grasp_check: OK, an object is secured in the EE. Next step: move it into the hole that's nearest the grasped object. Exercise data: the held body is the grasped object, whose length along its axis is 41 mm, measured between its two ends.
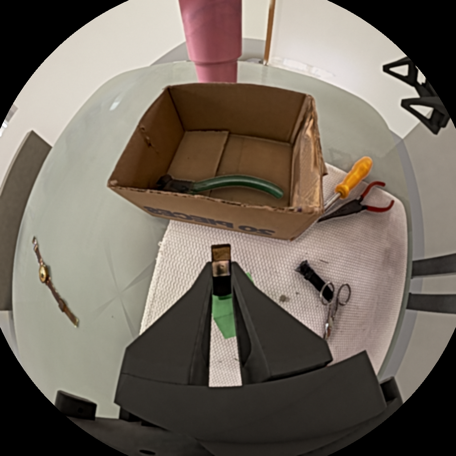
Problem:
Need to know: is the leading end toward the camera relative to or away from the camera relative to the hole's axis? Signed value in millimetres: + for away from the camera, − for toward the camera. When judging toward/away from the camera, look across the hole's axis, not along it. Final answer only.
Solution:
-3.7
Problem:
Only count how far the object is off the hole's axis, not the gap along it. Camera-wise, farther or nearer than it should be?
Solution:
Nearer
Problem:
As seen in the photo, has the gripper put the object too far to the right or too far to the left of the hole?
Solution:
It has put it too far to the left.
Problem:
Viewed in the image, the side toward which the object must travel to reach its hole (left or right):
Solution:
Right
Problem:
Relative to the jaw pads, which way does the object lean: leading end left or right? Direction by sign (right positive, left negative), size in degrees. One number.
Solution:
1.7
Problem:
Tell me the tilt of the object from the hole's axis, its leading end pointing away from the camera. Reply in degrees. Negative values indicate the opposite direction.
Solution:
4.7
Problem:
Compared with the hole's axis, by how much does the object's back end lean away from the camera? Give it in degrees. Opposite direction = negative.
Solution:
-4.7
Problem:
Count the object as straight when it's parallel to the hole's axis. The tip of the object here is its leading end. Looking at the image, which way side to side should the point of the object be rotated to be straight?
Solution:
Right
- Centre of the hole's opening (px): (232, 293)
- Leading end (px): (222, 294)
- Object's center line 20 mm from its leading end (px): (221, 273)
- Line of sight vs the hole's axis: 47.3 degrees
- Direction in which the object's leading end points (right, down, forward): [0.01, 0.92, 0.39]
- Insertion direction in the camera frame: [0.27, 0.89, 0.36]
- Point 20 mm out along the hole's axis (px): (224, 274)
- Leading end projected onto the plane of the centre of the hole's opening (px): (225, 300)
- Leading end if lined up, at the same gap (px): (230, 288)
